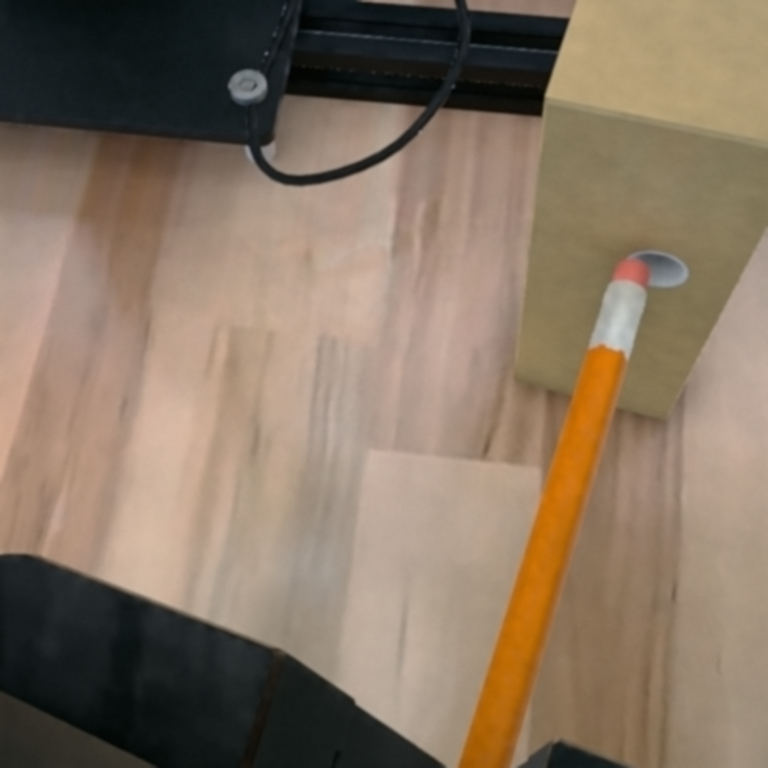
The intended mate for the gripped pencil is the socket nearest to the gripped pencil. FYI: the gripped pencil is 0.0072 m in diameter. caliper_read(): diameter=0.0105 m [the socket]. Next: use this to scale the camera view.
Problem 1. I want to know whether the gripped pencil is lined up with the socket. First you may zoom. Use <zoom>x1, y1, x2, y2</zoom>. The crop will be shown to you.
<zoom>458, 100, 768, 410</zoom>
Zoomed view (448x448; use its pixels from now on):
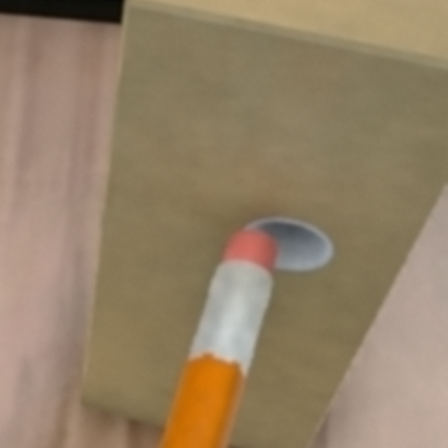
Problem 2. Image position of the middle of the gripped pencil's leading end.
[255, 241]
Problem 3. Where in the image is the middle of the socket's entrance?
[285, 245]
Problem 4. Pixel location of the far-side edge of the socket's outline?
[280, 266]
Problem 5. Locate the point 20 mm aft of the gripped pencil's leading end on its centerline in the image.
[214, 375]
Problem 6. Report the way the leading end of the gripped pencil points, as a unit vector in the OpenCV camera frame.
[0.35, -0.85, 0.39]
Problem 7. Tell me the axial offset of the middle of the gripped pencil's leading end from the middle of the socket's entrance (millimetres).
4 mm
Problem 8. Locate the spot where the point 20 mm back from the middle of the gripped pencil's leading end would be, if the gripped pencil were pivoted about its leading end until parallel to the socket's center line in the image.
[218, 379]
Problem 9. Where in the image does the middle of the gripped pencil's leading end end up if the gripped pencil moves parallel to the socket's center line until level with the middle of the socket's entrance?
[261, 218]
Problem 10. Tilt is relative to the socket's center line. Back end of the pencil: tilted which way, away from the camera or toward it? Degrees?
Toward the camera, 2°
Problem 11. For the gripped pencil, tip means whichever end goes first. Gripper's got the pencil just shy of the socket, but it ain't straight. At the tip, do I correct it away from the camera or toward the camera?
Toward
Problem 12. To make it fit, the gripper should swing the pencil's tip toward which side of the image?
Left
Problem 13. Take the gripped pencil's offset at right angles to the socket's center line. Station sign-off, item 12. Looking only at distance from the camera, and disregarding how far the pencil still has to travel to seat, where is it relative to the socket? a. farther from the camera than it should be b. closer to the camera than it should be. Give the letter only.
b
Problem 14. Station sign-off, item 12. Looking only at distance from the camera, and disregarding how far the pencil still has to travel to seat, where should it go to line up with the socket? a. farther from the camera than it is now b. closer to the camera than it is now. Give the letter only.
a
